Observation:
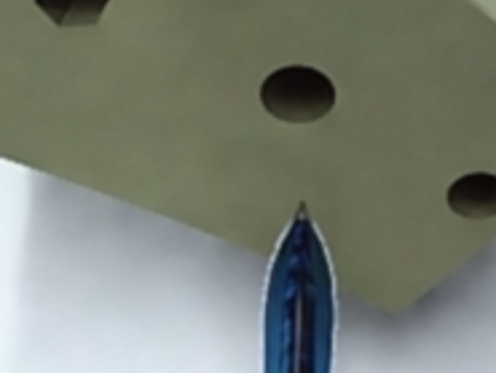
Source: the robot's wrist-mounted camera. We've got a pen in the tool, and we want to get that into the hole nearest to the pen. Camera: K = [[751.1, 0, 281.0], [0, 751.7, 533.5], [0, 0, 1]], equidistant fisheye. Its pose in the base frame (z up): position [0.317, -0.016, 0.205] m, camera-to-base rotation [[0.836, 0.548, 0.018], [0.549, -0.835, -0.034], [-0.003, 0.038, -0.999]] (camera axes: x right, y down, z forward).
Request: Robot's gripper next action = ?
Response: Tilt the pen's back end 3.0° nearer to the camera, pivoting on its leading end. Shift the pen 1.6 mm to the left. Then guide it straight in.
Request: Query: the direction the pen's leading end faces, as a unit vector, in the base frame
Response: [-0.48, 0.80, -0.35]
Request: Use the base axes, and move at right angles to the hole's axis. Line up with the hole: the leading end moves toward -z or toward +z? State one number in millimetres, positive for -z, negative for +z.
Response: -0.2
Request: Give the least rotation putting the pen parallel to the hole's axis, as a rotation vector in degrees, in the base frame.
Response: [-2, -2, 0]
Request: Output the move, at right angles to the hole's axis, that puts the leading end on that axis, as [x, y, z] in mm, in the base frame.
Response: [-1.4, -0.8, 0.2]
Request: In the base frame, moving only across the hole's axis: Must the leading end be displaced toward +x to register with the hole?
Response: no
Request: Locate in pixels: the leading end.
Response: (302, 201)
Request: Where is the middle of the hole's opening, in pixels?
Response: (297, 95)
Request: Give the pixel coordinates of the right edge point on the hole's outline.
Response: (335, 97)
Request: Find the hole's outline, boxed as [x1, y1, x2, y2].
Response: [260, 65, 335, 123]
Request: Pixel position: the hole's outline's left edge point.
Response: (260, 93)
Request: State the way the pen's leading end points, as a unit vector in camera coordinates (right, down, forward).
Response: [0.04, -0.95, 0.31]
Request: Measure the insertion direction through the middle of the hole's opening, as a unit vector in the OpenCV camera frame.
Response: [0.05, -0.93, 0.36]
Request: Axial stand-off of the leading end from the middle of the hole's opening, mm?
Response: 27.3 mm
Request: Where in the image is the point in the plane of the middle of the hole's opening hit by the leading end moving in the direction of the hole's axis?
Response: (307, 96)
